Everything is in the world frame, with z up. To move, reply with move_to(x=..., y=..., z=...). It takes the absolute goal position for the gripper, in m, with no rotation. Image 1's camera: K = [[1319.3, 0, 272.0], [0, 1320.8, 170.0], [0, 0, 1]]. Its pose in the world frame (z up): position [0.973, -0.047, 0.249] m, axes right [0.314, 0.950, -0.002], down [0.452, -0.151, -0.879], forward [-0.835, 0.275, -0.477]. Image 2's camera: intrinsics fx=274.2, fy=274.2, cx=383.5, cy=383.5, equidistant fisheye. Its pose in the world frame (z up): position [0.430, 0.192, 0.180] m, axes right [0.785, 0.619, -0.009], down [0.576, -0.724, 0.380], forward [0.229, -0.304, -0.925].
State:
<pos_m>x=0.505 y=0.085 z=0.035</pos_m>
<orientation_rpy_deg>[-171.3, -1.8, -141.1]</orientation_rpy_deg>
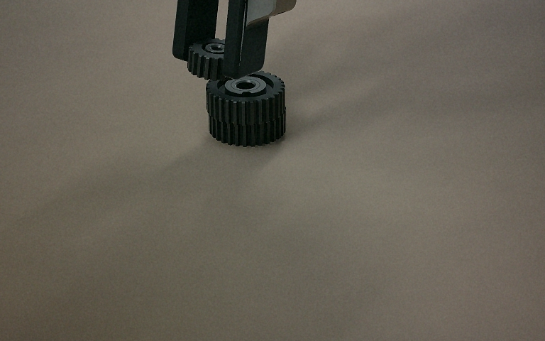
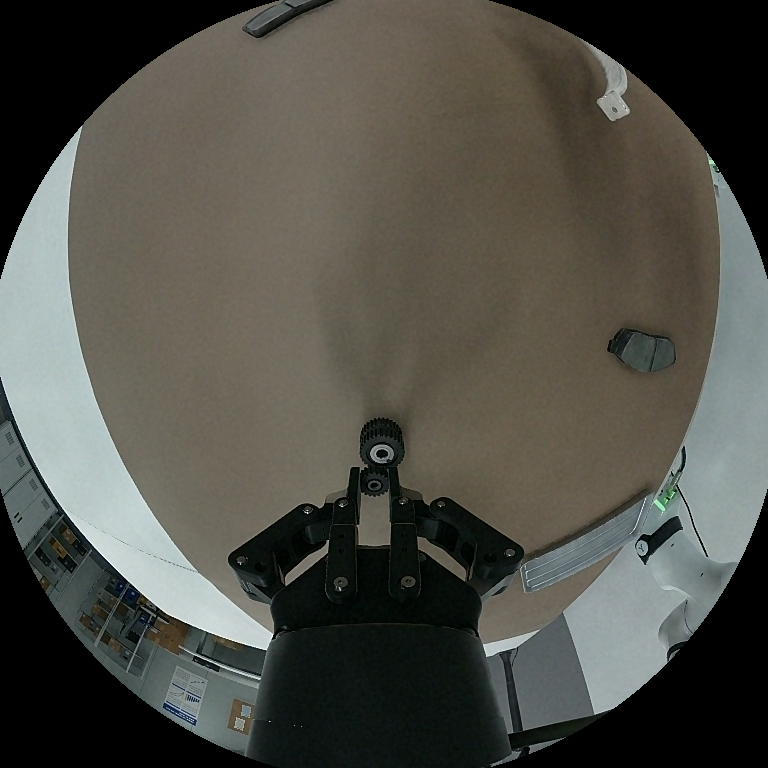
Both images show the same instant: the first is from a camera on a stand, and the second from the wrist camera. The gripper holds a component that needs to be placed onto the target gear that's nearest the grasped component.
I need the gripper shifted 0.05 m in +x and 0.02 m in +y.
move_to(x=0.555, y=0.105, z=0.035)
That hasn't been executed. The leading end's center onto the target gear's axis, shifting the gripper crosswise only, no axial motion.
move_to(x=0.501, y=0.099, z=0.035)
